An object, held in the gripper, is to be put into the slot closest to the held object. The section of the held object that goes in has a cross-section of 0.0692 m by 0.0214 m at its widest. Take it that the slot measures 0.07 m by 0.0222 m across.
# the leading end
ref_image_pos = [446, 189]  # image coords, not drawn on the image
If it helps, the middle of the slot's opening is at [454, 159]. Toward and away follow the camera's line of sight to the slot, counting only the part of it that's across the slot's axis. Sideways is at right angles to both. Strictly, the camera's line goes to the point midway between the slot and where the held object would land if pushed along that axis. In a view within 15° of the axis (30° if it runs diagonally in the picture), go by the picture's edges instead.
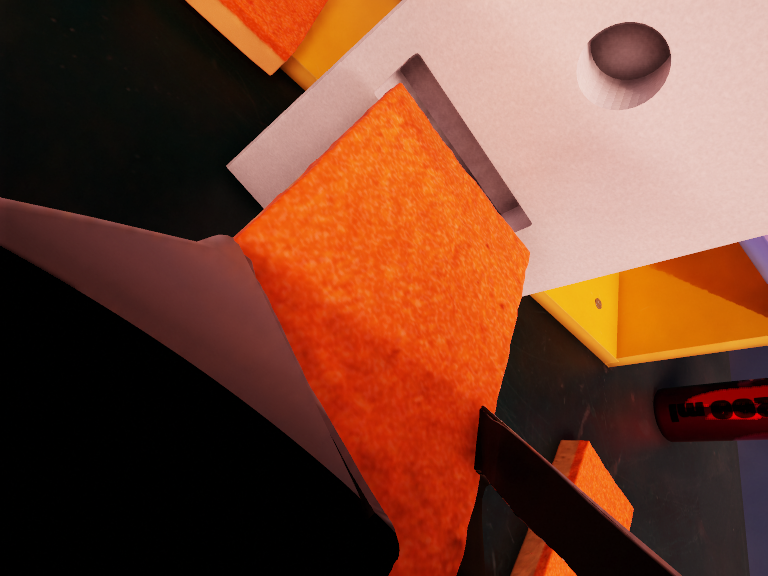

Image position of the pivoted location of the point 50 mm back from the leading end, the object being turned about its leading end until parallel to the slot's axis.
[377, 291]

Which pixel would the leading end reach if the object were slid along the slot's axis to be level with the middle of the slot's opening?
[463, 164]

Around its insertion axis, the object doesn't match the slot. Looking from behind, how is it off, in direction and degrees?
Counter-clockwise by 3°

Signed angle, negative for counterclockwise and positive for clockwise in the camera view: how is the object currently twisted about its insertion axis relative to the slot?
-3°

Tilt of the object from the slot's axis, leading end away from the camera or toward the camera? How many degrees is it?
Away, 9°

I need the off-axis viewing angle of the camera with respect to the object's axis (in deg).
30°

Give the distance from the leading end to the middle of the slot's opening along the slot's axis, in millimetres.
15.9 mm

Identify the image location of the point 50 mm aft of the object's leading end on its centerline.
[396, 279]

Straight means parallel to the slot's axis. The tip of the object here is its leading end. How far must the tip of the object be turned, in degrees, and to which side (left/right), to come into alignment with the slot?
2 degrees, right

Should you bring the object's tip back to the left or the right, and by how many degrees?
The right, 2°

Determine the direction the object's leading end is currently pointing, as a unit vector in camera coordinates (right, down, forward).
[0.34, -0.59, 0.73]
